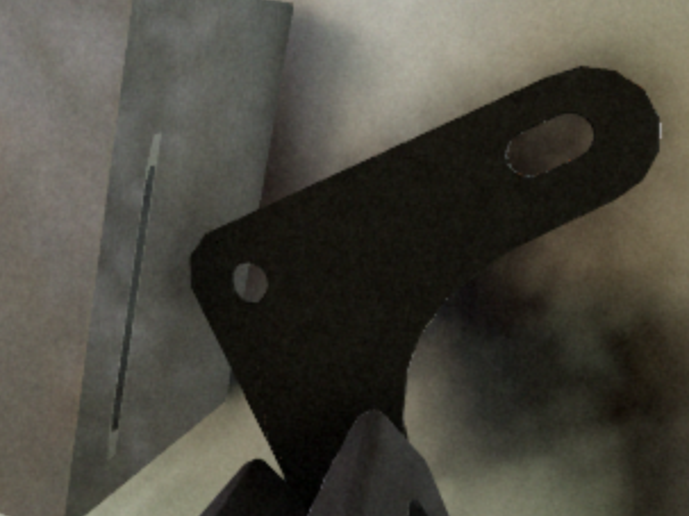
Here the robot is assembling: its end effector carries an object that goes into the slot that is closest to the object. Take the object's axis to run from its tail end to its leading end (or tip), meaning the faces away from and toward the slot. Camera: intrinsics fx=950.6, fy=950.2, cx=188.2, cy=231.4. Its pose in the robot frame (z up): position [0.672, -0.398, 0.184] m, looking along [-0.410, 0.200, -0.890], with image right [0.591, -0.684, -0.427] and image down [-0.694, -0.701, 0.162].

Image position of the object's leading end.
(190, 256)

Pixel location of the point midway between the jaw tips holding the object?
(332, 460)

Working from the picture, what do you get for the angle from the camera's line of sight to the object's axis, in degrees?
68°

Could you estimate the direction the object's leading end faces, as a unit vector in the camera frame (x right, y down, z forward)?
[-0.85, -0.36, 0.39]

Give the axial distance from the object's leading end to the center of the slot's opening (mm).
5.1 mm

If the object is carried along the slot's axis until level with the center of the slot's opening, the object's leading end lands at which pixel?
(163, 249)

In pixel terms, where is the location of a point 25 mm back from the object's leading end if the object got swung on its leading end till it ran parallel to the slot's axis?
(332, 295)

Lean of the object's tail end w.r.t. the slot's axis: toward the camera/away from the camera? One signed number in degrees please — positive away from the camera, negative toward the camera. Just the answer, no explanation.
0

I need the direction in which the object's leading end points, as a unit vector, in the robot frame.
[-0.41, 0.91, -0.05]

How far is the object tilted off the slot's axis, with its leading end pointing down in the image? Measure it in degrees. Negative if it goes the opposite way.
-7

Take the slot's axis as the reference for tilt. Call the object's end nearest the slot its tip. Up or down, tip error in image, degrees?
Up 7°

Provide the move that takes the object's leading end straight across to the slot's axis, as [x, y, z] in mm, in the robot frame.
[-6.6, -4.0, 9.0]

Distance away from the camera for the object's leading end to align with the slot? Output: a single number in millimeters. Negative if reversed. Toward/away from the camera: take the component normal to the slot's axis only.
-6.0

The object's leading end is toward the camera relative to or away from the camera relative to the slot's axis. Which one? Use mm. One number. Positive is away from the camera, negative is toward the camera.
6.0
